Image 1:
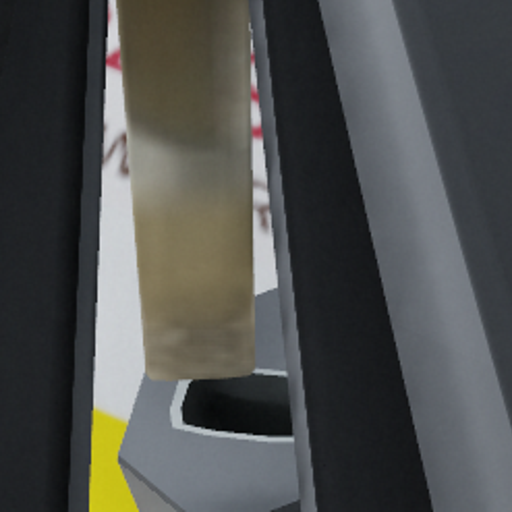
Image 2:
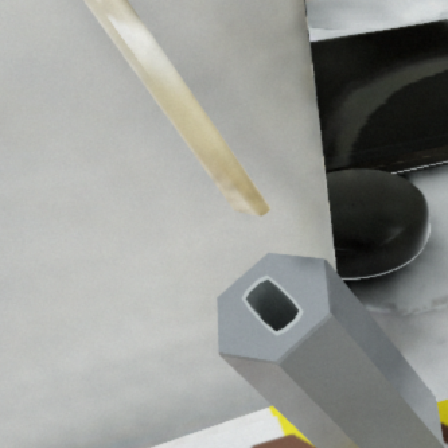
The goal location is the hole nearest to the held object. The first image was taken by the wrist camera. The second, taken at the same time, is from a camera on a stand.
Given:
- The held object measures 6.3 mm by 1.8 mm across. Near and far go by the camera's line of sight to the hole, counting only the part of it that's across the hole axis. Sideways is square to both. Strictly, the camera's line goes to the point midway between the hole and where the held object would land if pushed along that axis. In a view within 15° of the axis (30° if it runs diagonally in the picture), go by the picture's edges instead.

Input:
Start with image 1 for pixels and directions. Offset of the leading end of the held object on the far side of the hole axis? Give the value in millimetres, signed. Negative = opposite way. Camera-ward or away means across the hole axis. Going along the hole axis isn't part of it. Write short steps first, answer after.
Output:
Image 1: leading end at x=200, y=364, hole at x=249, y=403
Image 2: leading end at x=252, y=208, hole at x=271, y=304
Let g be the gap along the axis, d the offset away from image 1's camera, and s the offset to the right in image 1
s ≈ -1.9 mm
In image 1 it looks 3.0 mm out along the axis: 0.6 g + 0.8 d + 0.01 s = 3.0
In image 2 it looks 10.1 mm out along the axis: 0.7 g - 0.41 d + 0.59 s = 10.1
Solving: g = 12.7 mm, d = -5.7 mm
Final answer: -5.7

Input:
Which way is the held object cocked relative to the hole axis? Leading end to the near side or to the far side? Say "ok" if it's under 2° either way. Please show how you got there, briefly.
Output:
Leading end at x=200, y=364
30 mm back along its center line: x=186, y=64
If it were straight, that would be at x=62, y=1
The difference has a component of 90.3 px to the near side
At about 14.31 px/mm, that's 90.3 / 14.31 = 6.3 mm
Its rear end leans asin(6.3 / 30) = 12° that way, so its leading end points to the far side
Final answer: Far side

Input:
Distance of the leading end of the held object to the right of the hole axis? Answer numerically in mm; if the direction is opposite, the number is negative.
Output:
-1.9

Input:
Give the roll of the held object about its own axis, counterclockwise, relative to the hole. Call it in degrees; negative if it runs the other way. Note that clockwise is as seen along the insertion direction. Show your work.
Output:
Across its leading end, its midline runs from x=145, y=367 to x=255, y=361
Matched to the hole, that would run from x=147, y=351 to x=253, y=376
So it's rolled about 17° counterclockwise
Final answer: 17

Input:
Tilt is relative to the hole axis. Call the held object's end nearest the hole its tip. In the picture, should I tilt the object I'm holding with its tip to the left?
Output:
No

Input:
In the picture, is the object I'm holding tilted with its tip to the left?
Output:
Yes
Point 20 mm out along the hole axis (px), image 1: x=173, y=195
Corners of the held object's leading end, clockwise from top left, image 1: x=145, y=352, x=254, y=346, x=256, y=376, x=145, y=382
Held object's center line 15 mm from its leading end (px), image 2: x=181, y=108
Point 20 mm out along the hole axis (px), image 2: x=187, y=211
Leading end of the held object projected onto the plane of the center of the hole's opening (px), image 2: x=300, y=267
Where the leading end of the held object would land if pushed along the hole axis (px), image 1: x=249, y=493
